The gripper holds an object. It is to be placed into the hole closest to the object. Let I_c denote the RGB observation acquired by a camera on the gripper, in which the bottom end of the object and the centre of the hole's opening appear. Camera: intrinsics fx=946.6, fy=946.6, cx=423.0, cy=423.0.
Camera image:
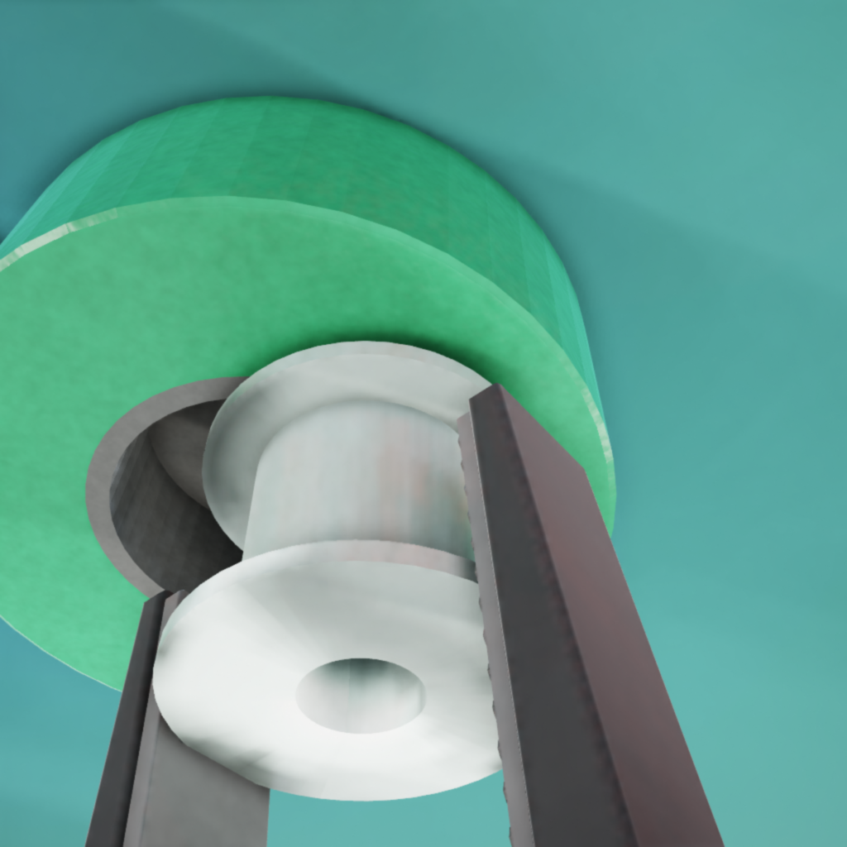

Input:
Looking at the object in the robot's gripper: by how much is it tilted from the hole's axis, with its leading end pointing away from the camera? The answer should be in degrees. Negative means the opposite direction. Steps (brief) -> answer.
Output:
Leading end at [369, 473]
30 mm back along its center line: [363, 633]
If it were straight, that would be at [353, 625]
The difference has a component of 6.4 px away from the camera
At about 5.15 px/mm, that's 6.4 / 5.15 = 1.2 mm
Its tail end leans asin(1.2 / 30) = 2° that way, so its leading end points toward the camera
So: -2

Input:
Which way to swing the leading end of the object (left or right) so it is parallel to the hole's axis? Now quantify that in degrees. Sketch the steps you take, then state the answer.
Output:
Leading end at [369, 473]
30 mm back along its center line: [363, 633]
If it were straight, that would be at [353, 625]
The difference has a component of 11.3 px right
At about 7.75 px/mm, that's 11.3 / 7.75 = 1.5 mm
Its tail end leans asin(1.5 / 30) = 3° that way, so its leading end points left
So: 3° right

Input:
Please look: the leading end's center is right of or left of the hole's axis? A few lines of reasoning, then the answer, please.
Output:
Leading end at [369, 473], hole at [266, 523]
Gap along the axis ≈ 3.0 mm
Pushed straight in, it lands at [370, 461]
Its miss has a component of 92.5 px right
Scale that way ≈ 6.26 px/mm
Offset = 92.5 / 6.26 = 14.8 mm
So: right

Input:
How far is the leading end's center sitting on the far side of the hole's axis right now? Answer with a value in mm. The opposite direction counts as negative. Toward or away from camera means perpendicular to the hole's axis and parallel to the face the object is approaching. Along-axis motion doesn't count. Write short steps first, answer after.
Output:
Leading end at [369, 473], hole at [266, 523]
Gap along the axis ≈ 3.0 mm
Pushed straight in, it lands at [370, 461]
Its miss has a component of 77.5 px toward the camera
Scale that way ≈ 4.63 px/mm
Offset = 77.5 / 4.63 = 16.7 mm
So: -16.7

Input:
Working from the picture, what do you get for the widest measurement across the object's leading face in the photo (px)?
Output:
326

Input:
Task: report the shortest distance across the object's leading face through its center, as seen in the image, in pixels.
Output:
238

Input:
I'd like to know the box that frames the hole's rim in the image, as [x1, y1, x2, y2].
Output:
[109, 397, 421, 626]

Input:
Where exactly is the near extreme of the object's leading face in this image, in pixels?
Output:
[397, 343]

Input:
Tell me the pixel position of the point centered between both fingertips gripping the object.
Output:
[354, 532]

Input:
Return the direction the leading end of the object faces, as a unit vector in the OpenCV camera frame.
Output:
[-0.02, -0.65, 0.76]
